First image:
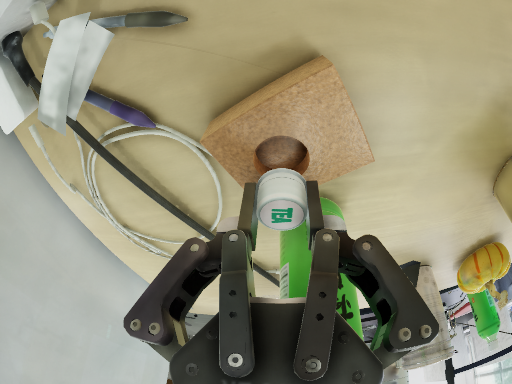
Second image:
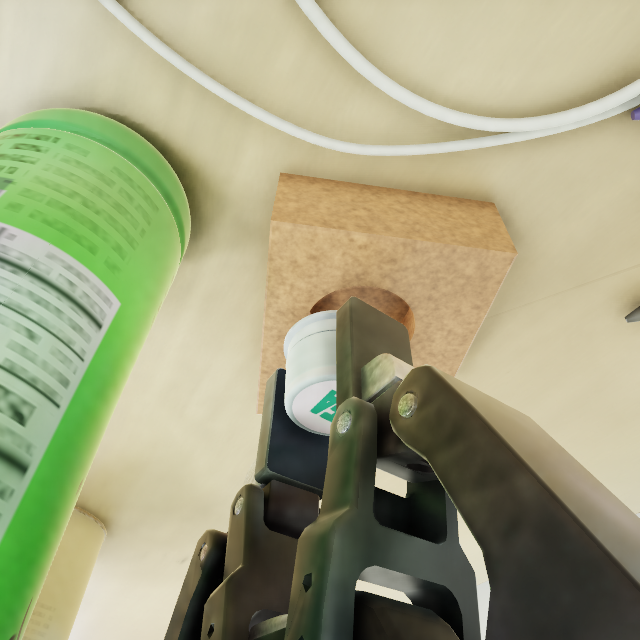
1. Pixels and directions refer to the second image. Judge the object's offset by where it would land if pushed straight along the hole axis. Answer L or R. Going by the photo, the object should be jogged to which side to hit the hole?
R

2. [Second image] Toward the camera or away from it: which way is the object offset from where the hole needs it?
Toward

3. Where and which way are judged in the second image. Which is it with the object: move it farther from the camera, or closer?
Move it farther from the camera, 7.0 mm.

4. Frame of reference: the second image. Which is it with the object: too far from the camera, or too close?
Too close to the camera, 7.0 mm.
